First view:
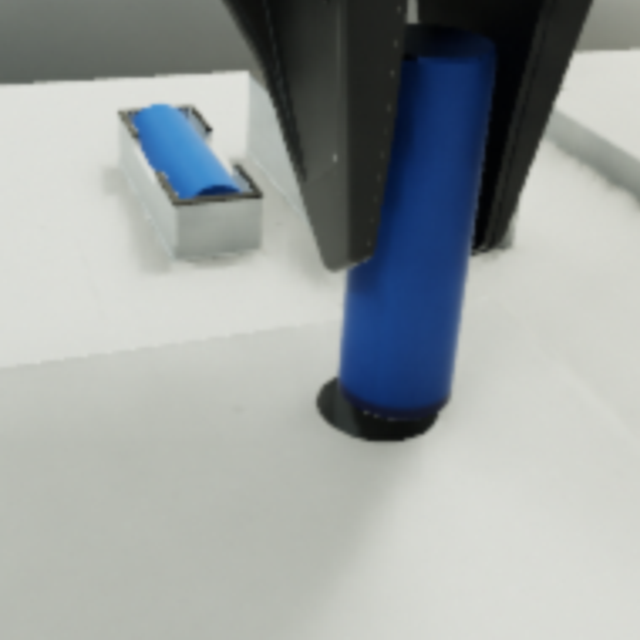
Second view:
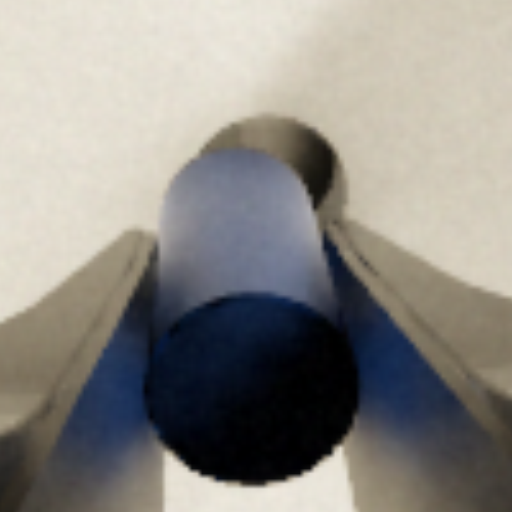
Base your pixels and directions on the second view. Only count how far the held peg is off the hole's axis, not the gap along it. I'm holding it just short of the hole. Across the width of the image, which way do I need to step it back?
To the right.

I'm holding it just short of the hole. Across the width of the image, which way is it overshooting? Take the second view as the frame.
To the left.

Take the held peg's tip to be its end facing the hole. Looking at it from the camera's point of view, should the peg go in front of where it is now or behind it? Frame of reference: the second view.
front

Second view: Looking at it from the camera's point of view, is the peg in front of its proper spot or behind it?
behind

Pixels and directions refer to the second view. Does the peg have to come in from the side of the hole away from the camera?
Yes
